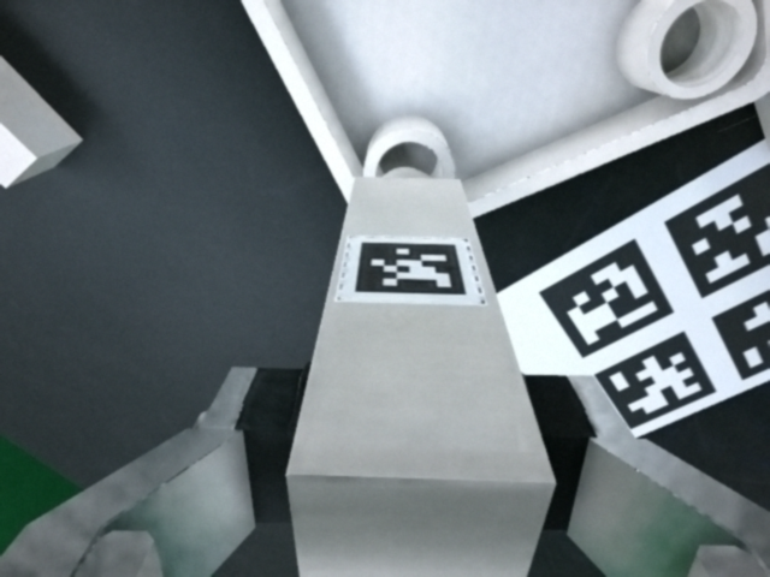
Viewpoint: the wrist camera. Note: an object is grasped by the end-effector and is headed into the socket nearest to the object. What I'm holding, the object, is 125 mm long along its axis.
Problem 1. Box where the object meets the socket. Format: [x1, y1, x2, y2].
[290, 90, 530, 330]
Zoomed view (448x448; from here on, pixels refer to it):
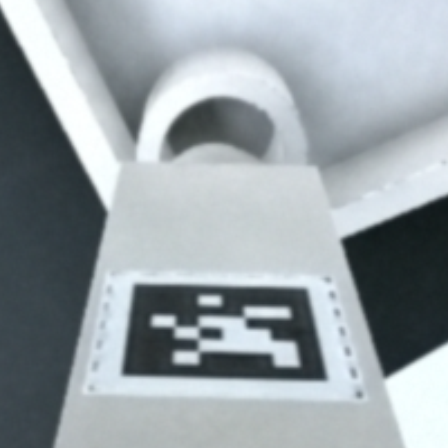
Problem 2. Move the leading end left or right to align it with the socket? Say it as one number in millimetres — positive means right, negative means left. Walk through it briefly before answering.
Leading end at (213, 195), socket at (221, 161)
Gap along the axis ≈ 10.4 mm
Pushed straight in, it lands at (212, 177)
Its miss has a component of 10.3 px left
Scale that way ≈ 5.18 px/mm
Offset = 10.3 / 5.18 = 2.0 mm
Answer: +2.0
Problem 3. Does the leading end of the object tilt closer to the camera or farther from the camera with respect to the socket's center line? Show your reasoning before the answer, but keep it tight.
If it were straight, the object would be seen about 18° from end-on
It's seen about 21° from end-on
Its back end leans 21 - 18 = 3° farther from the camera, so its leading end points closer to the camera
Answer: Closer
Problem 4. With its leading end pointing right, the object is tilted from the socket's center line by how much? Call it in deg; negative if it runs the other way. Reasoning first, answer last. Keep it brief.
Leading end at (213, 195)
50 mm back along its center line: (216, 326)
If it were straight, that would be at (217, 312)
The difference has a component of 1.2 px left
At about 7.3 px/mm, that's 1.2 / 7.3 = 0.2 mm
Its back end leans asin(0.2 / 50) = 0° that way
Answer: 0
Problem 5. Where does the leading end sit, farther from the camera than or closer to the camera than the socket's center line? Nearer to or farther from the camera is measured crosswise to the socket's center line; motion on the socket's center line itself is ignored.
Farther
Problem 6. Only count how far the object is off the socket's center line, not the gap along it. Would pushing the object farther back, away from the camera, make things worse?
Yes
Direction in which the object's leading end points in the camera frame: [0.02, -0.53, 0.85]
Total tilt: 3°
